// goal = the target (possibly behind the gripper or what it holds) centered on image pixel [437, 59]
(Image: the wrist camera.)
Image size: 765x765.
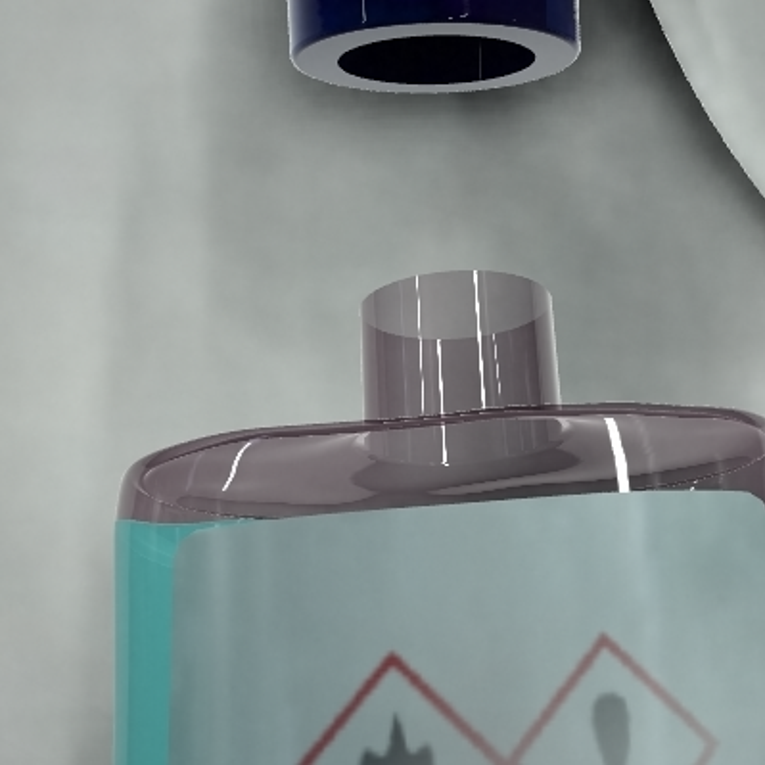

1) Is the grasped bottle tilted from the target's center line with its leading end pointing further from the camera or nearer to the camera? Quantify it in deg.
17° further
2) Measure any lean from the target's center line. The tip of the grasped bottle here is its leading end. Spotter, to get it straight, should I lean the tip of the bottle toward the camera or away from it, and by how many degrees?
Toward the camera, 17°
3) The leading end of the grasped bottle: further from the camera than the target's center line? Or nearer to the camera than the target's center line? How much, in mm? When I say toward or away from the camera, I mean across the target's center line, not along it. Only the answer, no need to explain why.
2.6 mm further
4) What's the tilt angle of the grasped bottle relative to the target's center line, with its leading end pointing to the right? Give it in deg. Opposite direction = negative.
0
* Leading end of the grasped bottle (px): (456, 307)
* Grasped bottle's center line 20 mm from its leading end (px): (472, 563)
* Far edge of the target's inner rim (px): (439, 83)
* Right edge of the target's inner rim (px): (536, 55)
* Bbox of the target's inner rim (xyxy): [338, 31, 535, 84]
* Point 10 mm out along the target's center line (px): (445, 187)
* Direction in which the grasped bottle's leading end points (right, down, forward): [-0.09, -0.93, 0.35]
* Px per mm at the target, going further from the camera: 3.4
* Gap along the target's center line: 19.1 mm
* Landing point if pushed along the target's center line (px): (441, 68)
